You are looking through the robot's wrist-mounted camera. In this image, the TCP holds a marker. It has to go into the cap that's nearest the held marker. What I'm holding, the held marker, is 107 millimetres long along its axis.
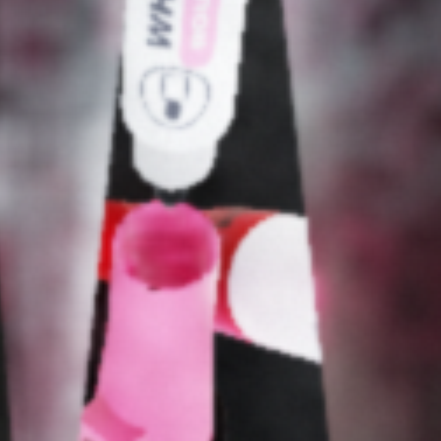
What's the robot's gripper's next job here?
It's lined up and straight, so guide it straight in.

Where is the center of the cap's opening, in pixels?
(166, 244)

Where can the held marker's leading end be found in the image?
(169, 204)

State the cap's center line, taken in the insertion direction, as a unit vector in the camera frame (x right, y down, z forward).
[-0.08, 0.73, 0.68]

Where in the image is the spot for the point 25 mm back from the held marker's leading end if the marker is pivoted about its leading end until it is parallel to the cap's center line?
(182, 36)

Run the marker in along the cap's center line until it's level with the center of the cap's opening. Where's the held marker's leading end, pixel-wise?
(166, 244)

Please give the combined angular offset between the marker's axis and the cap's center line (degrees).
0°
